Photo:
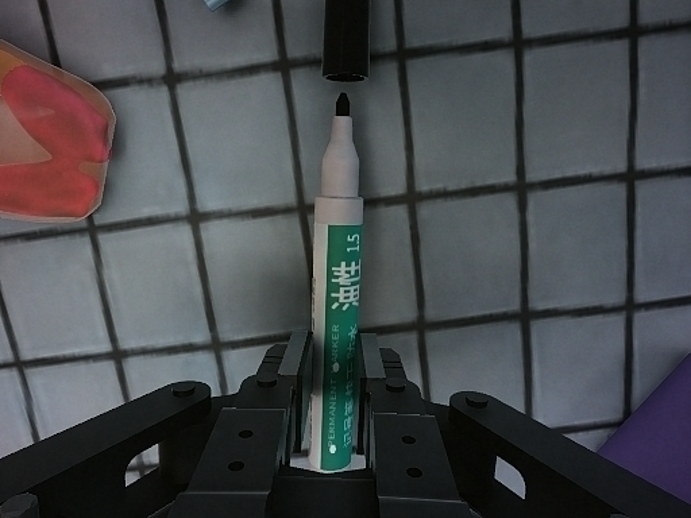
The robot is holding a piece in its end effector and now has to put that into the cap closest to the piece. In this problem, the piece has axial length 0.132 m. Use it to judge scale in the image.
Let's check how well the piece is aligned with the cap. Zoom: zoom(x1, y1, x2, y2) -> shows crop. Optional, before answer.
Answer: zoom(240, 30, 420, 210)
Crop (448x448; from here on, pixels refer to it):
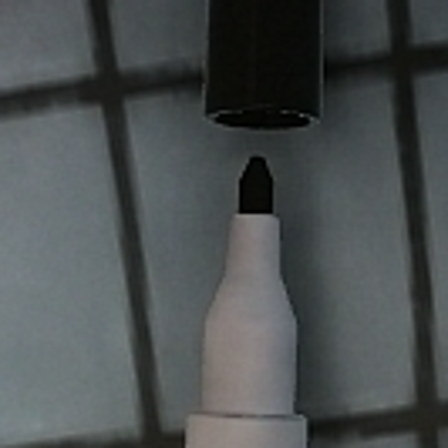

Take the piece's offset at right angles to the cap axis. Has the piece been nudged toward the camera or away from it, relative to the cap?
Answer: Toward it

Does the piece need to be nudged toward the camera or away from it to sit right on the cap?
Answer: Away from it

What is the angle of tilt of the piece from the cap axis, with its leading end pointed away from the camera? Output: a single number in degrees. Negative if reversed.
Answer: 1

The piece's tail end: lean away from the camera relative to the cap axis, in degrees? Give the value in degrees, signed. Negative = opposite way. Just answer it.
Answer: -1

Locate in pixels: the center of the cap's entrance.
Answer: (262, 120)

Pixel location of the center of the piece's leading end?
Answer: (257, 156)

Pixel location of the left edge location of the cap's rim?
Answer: (214, 118)

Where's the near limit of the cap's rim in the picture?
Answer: (262, 111)

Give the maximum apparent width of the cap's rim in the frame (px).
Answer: 93

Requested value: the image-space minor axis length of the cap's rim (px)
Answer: 17

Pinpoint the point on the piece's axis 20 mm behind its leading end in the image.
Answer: (251, 323)

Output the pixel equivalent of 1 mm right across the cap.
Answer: 7.9

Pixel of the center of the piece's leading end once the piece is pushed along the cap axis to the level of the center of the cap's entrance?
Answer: (258, 108)
